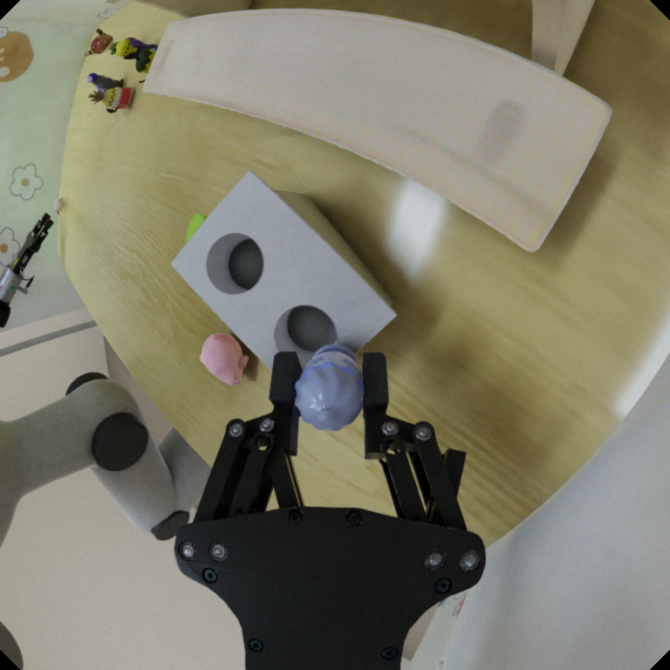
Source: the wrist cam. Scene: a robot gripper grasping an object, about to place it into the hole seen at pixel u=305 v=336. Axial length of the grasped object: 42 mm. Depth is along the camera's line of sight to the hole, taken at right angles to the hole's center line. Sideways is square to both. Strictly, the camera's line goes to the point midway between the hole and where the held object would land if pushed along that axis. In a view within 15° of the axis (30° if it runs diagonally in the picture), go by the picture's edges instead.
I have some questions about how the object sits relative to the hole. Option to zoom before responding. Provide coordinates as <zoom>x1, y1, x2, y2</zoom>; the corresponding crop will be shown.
<zoom>230, 270, 410, 450</zoom>
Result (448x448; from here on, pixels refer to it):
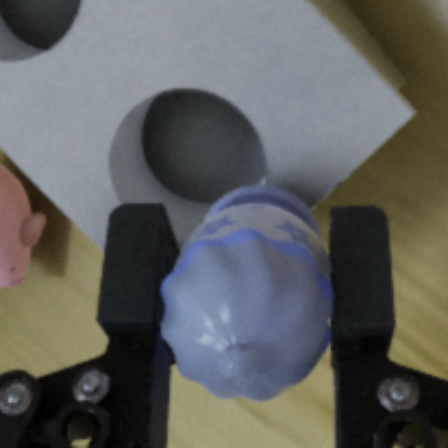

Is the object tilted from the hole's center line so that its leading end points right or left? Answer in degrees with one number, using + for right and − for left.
-2.0

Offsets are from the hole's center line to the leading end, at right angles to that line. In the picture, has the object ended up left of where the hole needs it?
No

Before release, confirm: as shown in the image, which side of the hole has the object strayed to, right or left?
Right

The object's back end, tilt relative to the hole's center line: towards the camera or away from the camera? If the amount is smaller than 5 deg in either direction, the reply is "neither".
neither

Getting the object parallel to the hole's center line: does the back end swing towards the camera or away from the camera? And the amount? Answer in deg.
towards, 3.3 deg

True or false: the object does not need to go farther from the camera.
True
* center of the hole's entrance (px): (186, 167)
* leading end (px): (260, 241)
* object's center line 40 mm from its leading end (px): (237, 362)
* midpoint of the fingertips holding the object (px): (250, 251)
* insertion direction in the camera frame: [0.07, -0.21, 0.98]
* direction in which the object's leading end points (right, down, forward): [0.07, -0.27, 0.96]
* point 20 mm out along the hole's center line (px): (163, 196)
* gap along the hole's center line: 2.9 mm
